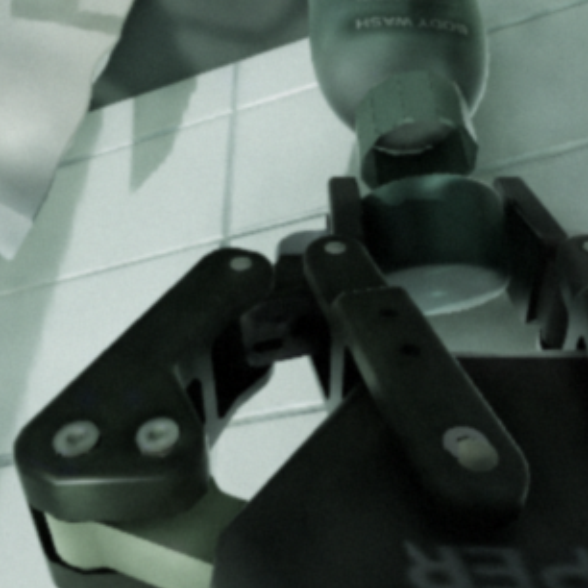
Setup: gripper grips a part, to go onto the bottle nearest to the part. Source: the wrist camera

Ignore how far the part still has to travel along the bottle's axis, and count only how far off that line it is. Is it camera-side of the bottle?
Yes.
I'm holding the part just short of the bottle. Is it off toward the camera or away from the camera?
It's off toward the camera.
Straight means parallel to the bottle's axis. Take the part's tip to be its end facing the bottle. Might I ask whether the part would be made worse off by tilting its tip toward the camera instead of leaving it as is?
Yes
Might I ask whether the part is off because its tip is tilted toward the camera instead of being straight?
Yes
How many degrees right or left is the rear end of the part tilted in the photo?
4° left.
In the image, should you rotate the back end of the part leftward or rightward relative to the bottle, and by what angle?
Rightward, 4°
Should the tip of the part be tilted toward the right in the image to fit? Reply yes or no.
no
